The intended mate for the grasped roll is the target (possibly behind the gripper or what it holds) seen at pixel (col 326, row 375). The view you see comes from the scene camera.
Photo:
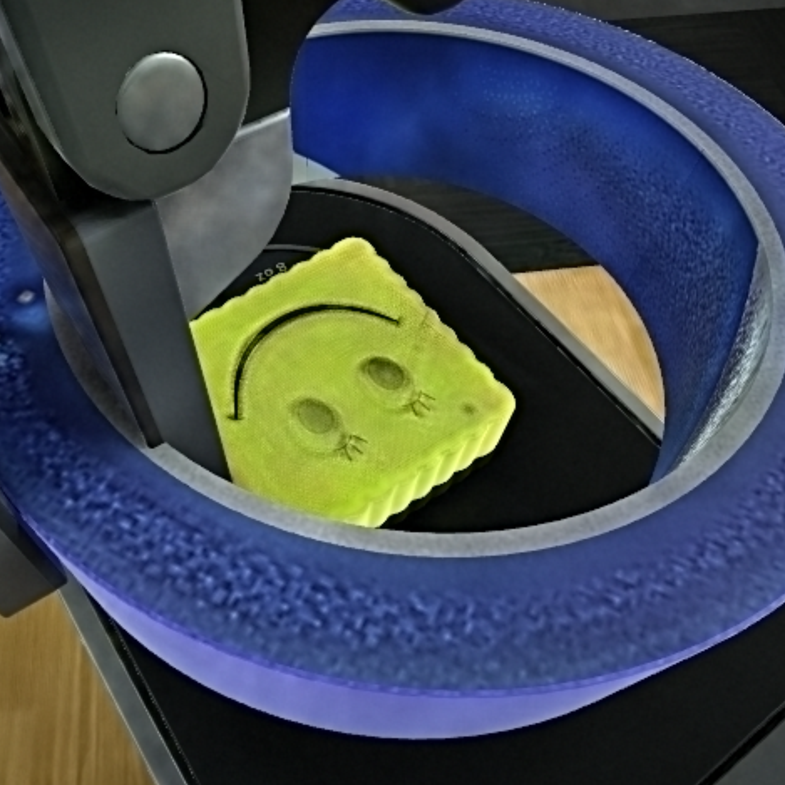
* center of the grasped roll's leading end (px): (388, 351)
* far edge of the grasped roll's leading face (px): (399, 129)
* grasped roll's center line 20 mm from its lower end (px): (406, 244)
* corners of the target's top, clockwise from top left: (134, 346), (358, 228), (527, 404), (283, 566)
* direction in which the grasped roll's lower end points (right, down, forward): [-0.01, 0.51, 0.86]
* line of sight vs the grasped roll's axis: 39 deg
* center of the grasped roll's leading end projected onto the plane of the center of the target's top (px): (376, 424)
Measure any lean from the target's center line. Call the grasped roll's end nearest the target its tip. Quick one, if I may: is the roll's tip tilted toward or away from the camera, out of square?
Toward
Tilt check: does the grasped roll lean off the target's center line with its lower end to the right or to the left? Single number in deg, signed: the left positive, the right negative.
1
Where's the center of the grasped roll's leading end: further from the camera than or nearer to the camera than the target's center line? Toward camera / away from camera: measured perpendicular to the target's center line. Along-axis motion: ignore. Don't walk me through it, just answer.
nearer
